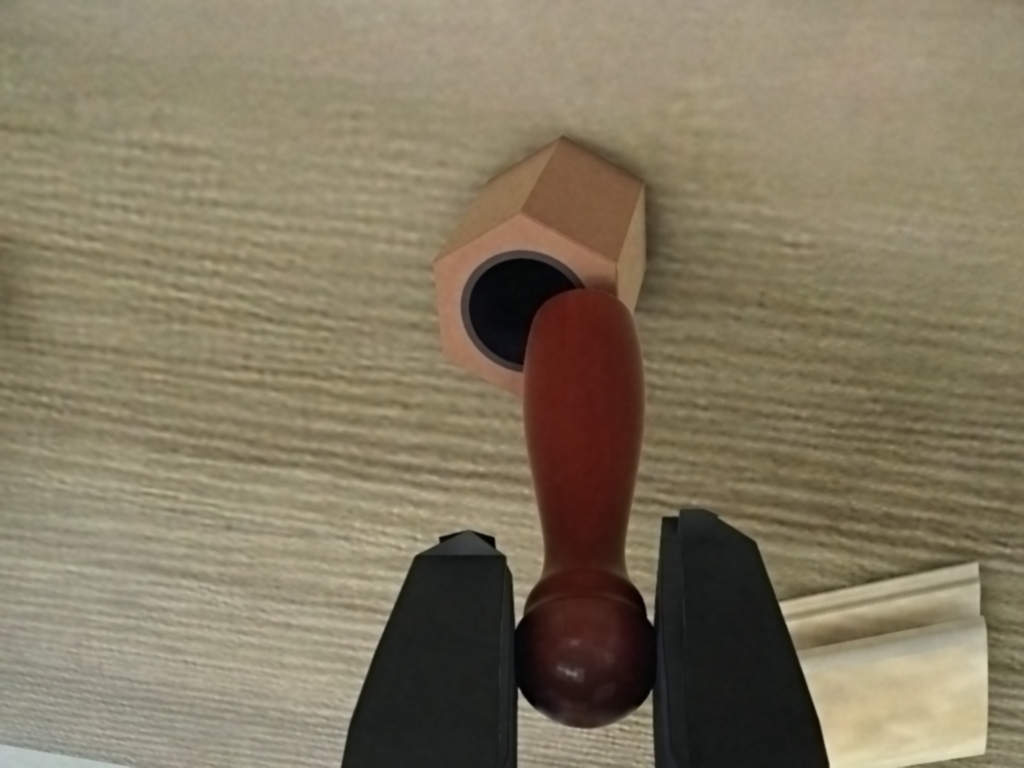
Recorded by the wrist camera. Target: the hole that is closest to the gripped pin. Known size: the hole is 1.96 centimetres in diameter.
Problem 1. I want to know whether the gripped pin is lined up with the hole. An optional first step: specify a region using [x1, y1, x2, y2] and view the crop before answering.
[310, 160, 770, 620]
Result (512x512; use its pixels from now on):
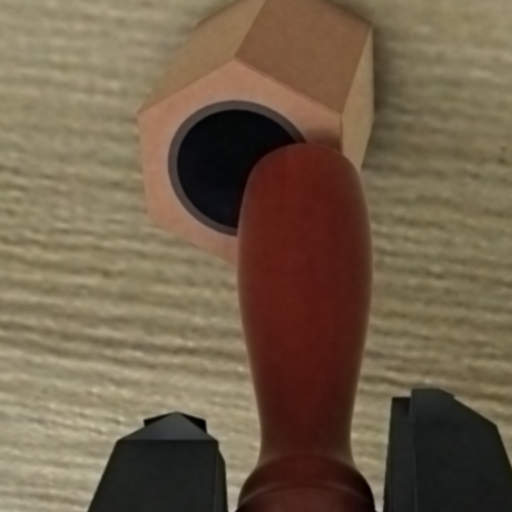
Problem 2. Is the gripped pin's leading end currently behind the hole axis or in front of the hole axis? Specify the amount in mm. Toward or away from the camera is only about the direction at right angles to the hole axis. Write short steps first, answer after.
Leading end at x=304, y=186, hole at x=240, y=170
Gap along the axis ≈ 3.8 mm
Pushed straight in, it lands at x=308, y=175
Its miss has a component of 20.3 px toward the viewer
Scale that way ≈ 6.03 px/mm
Offset = 20.3 / 6.03 = 3.4 mm
Final answer: in front, 3.4 mm
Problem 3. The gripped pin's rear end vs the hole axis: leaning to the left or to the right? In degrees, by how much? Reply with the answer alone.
right, 13 degrees
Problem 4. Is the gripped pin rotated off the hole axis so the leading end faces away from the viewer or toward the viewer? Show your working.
Leading end at x=304, y=186
50 mm back along its center line: x=305, y=453
If it were straight, that would be at x=239, y=374
The difference has a component of 58.5 px away from the viewer
At about 7.04 px/mm, that's 58.5 / 7.04 = 8.3 mm
Its rear end leans asin(8.3 / 50) = 10° that way, so its leading end points toward the viewer
Final answer: toward
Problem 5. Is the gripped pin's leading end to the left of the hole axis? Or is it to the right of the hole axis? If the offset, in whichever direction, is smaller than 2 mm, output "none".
right
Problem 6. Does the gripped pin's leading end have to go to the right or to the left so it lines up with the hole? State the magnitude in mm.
left, 9.6 mm
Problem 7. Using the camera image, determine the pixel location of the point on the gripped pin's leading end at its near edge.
x=325, y=142
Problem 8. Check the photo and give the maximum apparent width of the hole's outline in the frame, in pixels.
131 px
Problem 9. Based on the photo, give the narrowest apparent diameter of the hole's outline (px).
116 px
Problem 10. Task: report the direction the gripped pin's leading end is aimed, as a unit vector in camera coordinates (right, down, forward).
[0.04, -0.66, 0.75]
